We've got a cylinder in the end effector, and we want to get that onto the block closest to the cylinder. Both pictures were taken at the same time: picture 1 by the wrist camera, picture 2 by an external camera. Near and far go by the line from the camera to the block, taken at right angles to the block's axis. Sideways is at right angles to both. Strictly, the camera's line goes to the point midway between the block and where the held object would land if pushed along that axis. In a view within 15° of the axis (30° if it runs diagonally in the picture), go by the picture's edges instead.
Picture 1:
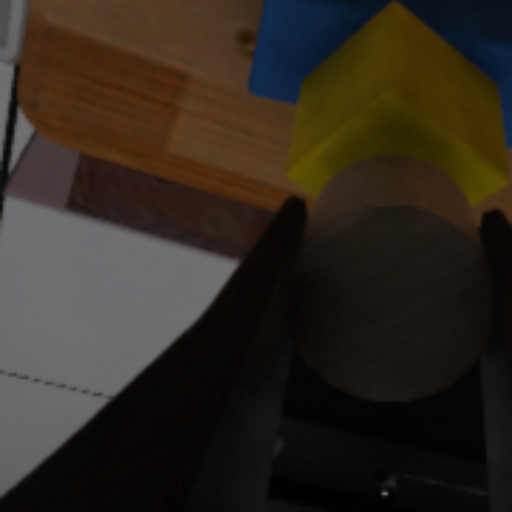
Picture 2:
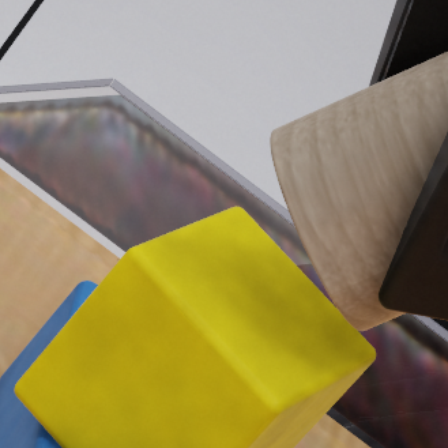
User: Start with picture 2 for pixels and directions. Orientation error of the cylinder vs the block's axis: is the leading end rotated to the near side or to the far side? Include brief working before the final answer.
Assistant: If it were straight, the cylinder would be seen about 64° from end-on
It's seen about 80° from end-on
Its rear end leans 80 - 64 = 16° to the far side, so its leading end points to the near side
Answer: Near side
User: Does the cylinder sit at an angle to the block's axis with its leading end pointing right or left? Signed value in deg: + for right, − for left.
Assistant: -25
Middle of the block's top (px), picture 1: (397, 181)
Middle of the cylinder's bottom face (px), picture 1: (391, 236)
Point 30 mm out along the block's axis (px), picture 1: (393, 310)
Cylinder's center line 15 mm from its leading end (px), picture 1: (390, 268)
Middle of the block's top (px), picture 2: (259, 300)
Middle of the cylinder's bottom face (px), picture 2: (317, 230)
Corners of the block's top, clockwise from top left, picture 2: (128, 244), (240, 200), (384, 353), (281, 410)
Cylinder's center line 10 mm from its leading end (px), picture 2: (382, 201)
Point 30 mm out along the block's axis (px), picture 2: (387, 154)
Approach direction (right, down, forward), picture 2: [-0.55, 0.70, 0.45]
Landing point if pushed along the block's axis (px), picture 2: (258, 296)
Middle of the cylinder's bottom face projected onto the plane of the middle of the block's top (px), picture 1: (393, 181)
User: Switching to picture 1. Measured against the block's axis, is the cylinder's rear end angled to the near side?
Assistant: Yes
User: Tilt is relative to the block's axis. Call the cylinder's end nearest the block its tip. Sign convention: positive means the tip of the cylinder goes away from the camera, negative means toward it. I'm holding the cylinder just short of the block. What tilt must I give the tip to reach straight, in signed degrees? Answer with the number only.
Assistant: -29
